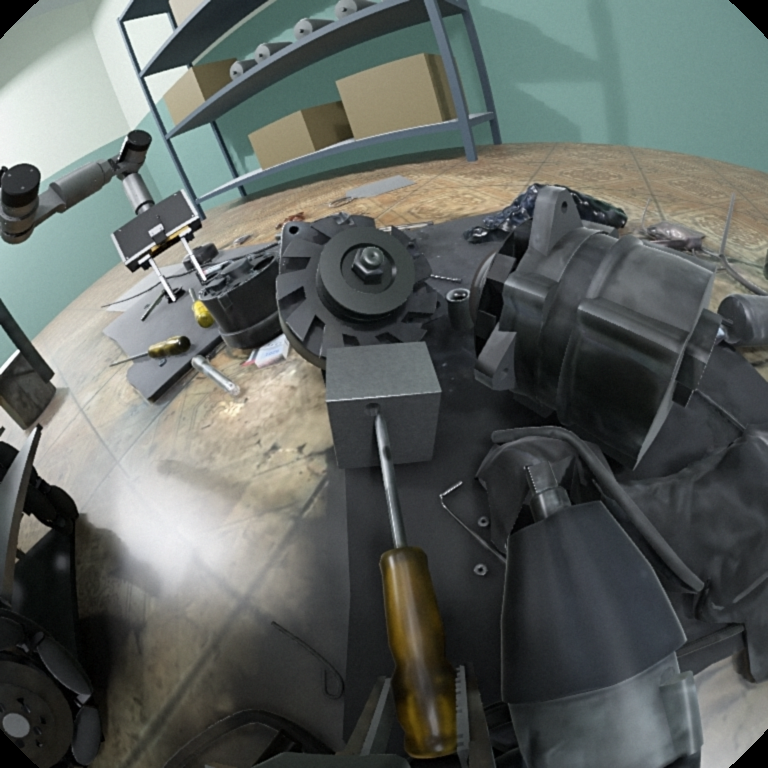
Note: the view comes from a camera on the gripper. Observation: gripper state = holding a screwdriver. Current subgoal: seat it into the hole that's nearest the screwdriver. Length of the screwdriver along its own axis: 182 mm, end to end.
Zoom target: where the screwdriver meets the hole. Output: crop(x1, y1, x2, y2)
crop(320, 360, 420, 460)
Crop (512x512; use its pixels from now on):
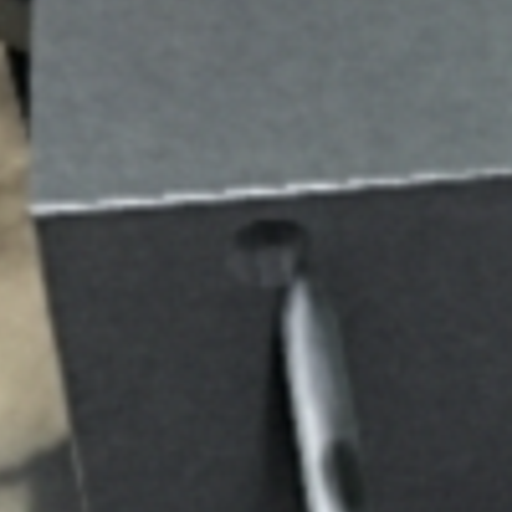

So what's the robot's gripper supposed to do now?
Tilt the screwdriver's back end 4° toward the viewer, pivoting on its leading end. Shift the screwdriver 3.1 mm to the left. Then guide it straight in.

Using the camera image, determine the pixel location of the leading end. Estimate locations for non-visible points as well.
(299, 264)

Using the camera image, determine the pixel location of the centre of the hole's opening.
(271, 253)

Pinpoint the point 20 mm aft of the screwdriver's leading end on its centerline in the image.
(322, 402)

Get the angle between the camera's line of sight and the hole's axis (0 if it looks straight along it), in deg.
46°

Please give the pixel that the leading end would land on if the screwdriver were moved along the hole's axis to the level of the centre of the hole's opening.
(298, 251)

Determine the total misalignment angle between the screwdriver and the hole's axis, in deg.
4°
